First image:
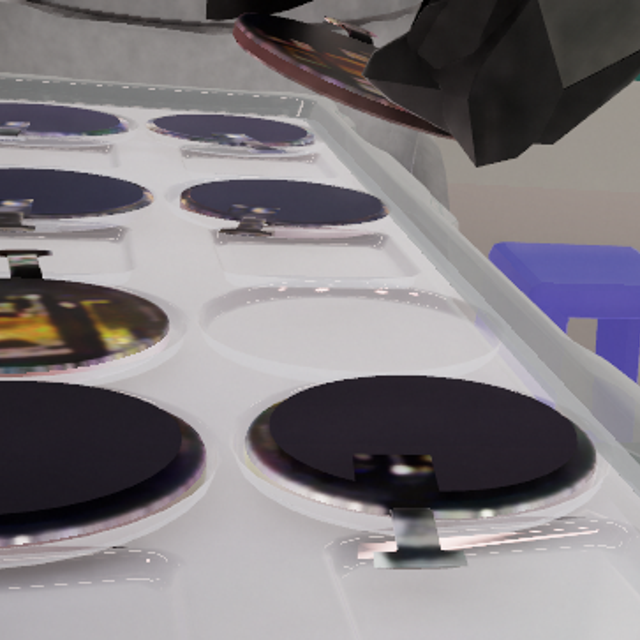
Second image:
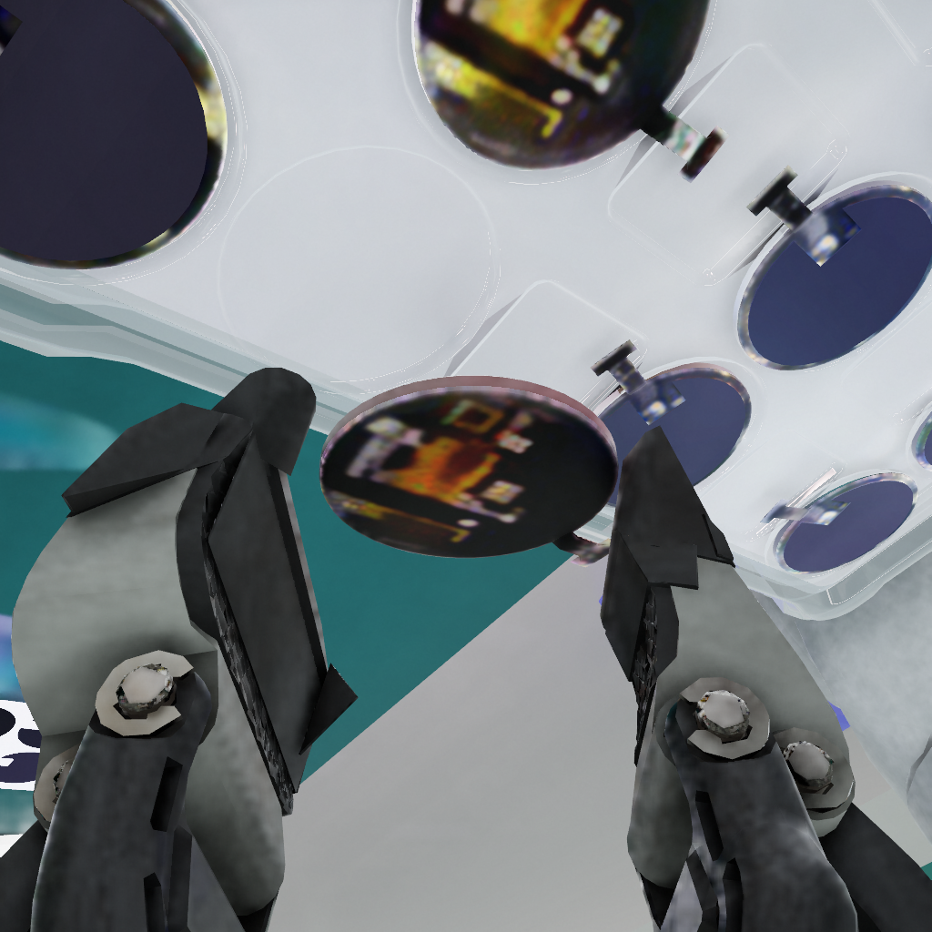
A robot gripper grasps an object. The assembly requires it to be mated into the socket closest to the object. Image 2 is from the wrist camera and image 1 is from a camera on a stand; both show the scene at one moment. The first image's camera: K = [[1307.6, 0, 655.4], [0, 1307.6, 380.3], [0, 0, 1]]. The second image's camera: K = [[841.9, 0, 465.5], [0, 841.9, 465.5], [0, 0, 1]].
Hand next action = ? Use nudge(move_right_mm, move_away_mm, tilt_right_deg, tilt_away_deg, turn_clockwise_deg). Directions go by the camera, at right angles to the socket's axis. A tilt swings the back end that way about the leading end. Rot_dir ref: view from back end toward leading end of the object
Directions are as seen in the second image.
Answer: nudge(-5.7, -12.6, 16, -4, 0)

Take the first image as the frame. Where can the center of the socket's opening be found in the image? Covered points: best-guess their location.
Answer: [354, 321]

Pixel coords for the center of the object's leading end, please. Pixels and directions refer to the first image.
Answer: [369, 86]

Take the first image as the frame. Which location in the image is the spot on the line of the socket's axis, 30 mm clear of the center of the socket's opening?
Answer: [363, 141]

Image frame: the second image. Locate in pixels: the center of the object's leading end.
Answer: [468, 470]

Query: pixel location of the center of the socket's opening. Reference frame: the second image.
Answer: [364, 285]

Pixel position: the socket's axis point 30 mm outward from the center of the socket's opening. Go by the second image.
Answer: [403, 398]

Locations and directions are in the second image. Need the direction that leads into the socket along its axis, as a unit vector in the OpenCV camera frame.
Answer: [-0.27, -0.71, 0.65]

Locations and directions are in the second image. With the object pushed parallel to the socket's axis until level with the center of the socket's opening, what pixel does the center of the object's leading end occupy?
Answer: [413, 327]

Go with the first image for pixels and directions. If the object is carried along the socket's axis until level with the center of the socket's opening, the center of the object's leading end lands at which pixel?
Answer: [358, 298]

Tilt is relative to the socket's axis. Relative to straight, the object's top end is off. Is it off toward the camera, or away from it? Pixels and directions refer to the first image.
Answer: toward

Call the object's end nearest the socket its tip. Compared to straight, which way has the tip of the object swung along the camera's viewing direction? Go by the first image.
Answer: Away from the camera
